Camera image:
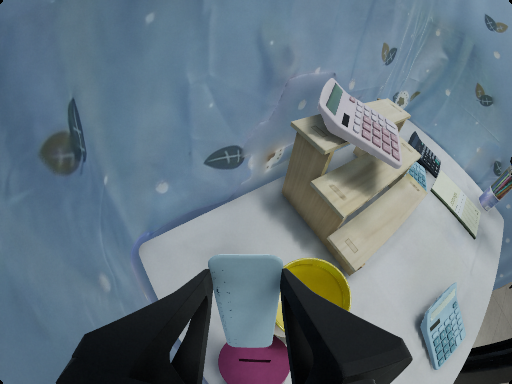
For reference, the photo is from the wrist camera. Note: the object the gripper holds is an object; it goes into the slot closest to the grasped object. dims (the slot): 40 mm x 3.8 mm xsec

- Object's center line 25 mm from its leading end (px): (249, 336)
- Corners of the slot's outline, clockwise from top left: (238, 358), (270, 359), (270, 362), (238, 361)

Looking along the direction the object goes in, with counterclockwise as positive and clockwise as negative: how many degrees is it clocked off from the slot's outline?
4°
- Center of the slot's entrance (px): (254, 360)
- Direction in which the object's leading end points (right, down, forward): [0.00, 0.88, 0.48]
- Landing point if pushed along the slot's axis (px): (252, 370)

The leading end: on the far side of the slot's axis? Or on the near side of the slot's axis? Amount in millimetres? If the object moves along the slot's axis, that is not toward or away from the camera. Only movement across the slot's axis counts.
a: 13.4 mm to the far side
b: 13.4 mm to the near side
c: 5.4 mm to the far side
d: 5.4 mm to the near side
b
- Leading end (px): (249, 347)

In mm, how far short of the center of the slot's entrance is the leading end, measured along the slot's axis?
Can't tell exactly at this size: about 80 to 110 mm. A closer look would settle it.

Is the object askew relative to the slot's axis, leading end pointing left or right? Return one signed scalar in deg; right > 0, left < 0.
-1

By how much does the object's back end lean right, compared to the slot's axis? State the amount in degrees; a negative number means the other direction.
1
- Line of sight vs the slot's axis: 17°
